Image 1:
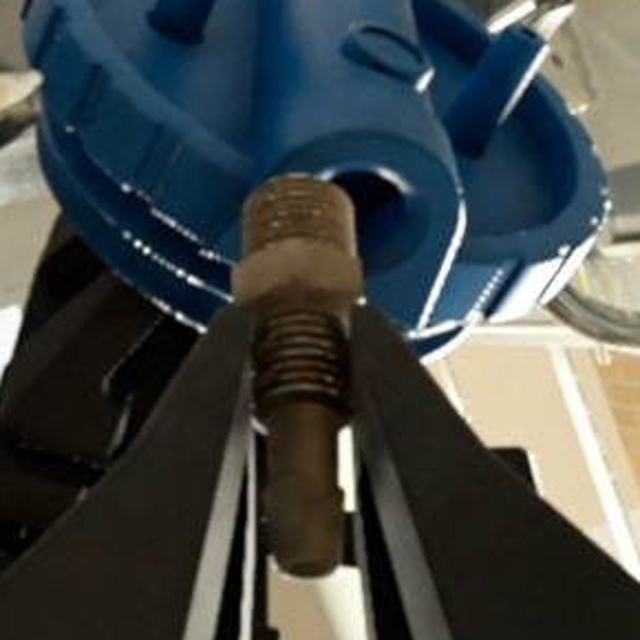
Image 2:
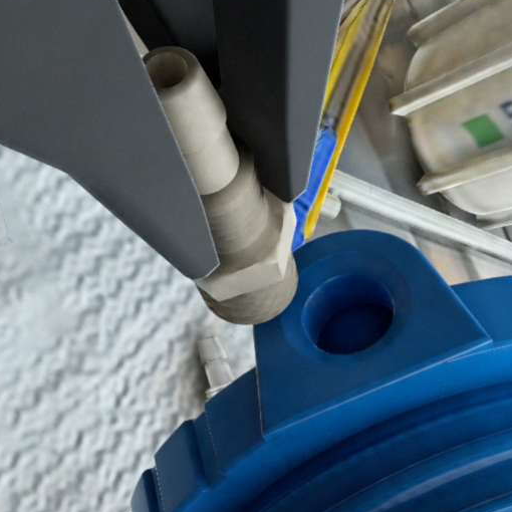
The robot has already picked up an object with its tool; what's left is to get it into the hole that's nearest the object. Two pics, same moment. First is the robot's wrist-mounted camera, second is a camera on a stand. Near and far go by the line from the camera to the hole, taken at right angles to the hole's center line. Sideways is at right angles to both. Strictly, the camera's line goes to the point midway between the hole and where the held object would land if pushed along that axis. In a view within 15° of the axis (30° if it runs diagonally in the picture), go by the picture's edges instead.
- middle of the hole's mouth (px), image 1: (357, 221)
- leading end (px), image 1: (297, 208)
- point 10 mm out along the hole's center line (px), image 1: (361, 269)
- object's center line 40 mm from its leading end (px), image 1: (305, 523)
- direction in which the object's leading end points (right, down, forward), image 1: [0.02, -0.70, 0.71]
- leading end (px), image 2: (249, 282)
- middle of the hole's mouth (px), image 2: (344, 305)
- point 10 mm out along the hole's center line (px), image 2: (326, 266)
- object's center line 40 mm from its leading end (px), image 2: (177, 101)
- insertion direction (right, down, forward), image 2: [0.17, 0.47, 0.87]
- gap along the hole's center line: 8.1 mm
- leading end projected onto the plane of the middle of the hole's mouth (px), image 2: (268, 313)
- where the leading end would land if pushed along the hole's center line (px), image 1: (297, 171)
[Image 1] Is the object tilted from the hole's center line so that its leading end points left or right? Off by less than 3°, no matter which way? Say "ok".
ok
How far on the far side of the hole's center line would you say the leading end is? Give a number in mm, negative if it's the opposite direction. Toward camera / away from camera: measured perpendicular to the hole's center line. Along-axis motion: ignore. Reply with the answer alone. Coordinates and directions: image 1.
-8.5
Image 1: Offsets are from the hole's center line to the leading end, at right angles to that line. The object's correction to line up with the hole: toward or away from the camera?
Away
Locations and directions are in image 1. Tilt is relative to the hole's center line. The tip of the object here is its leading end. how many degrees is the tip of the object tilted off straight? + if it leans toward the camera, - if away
+12.8°
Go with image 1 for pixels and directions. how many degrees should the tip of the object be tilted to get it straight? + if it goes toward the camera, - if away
-12.8°
